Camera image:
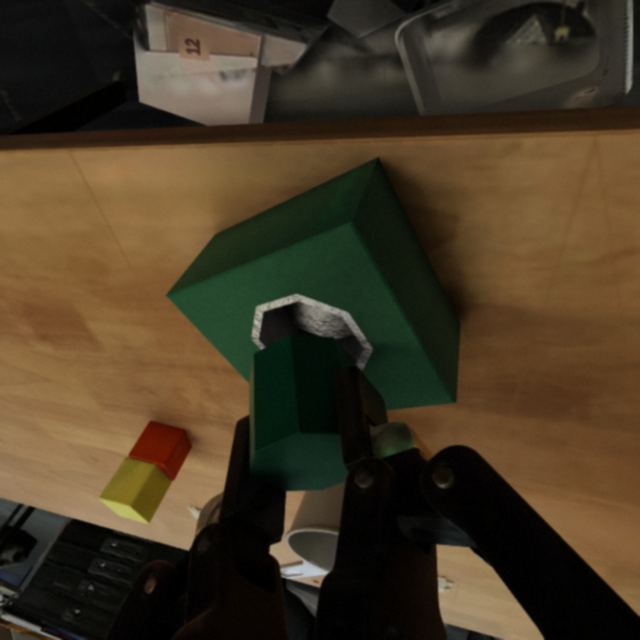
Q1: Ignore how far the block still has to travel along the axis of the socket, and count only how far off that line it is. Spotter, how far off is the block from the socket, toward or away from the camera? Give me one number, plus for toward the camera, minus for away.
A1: -5 mm
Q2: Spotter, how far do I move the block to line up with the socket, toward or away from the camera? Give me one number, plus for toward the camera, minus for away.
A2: +5 mm
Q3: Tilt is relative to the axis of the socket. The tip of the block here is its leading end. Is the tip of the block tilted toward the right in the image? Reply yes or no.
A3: no
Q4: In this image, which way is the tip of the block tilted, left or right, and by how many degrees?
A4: Left, 21 degrees
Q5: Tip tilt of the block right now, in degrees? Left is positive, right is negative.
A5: +21°
